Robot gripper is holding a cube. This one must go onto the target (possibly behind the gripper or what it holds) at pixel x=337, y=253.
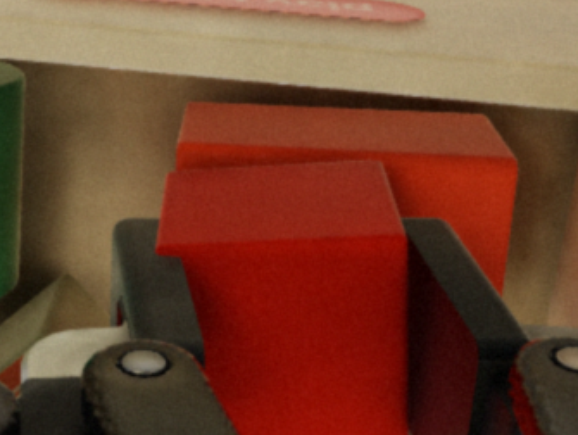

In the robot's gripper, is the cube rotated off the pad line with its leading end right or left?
Right
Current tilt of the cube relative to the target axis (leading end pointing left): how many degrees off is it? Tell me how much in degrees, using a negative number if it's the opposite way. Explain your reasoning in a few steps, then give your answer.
Leading end at x=276, y=259
20 mm back along its center line: x=281, y=320
If it were straight, that would be at x=278, y=312
The difference has a component of 2.1 px right
At about 7.86 px/mm, that's 2.1 / 7.86 = 0.3 mm
Its rear end leans asin(0.3 / 20) = 1° that way, so its leading end points left
Final answer: 1
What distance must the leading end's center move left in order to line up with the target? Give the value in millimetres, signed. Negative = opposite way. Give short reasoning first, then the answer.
Leading end at x=276, y=259, target at x=337, y=253
Gap along the axis ≈ 1.6 mm
Pushed straight on, it lands at x=276, y=256
Its miss has a component of 60.7 px left
Scale that way ≈ 7.07 px/mm
Offset = 60.7 / 7.07 = 8.6 mm
Final answer: -8.6
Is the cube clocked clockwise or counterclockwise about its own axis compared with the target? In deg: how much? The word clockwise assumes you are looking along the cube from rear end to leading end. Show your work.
Across its leading end, its midline runs from x=172, y=264 to x=383, y=254
Matched to the target, that would run from x=172, y=254 to x=382, y=265
So it's rolled about 6° counterclockwise
Final answer: Counterclockwise, 6°
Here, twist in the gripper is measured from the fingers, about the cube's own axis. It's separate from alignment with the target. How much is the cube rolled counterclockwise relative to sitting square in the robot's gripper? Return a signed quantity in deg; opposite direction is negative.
6
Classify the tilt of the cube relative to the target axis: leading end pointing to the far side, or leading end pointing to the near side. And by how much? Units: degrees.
Near side, 3°
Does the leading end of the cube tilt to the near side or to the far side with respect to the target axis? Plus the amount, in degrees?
Near side, 3°
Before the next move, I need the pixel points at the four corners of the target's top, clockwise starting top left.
x=175, y=145, x=521, y=162, x=496, y=358, x=167, y=336
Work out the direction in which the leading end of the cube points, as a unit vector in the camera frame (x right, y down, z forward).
[0.12, -0.37, 0.92]
